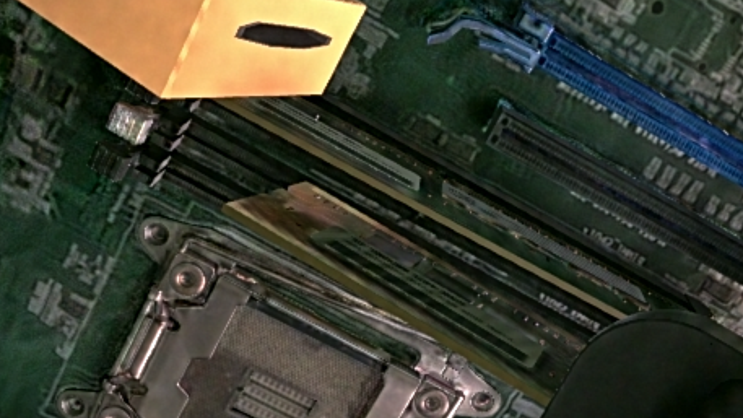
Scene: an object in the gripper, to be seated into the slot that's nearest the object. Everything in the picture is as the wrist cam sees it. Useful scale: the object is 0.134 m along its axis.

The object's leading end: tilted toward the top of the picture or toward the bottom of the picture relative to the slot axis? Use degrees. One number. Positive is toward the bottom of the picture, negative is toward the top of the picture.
+4
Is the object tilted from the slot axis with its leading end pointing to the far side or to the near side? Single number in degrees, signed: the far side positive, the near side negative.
-1
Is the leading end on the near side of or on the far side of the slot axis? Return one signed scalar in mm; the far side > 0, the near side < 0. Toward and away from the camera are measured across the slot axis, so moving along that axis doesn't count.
-1.6
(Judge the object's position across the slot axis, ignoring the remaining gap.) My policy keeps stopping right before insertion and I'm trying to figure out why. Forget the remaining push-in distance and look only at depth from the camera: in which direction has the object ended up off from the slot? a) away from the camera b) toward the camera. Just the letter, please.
b
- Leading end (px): x=267, y=194
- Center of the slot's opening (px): x=288, y=37
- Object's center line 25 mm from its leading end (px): x=388, y=265
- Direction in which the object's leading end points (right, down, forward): [-0.85, -0.49, 0.18]
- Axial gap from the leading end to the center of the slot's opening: 13.8 mm
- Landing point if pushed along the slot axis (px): x=207, y=152
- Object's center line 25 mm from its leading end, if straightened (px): x=382, y=274
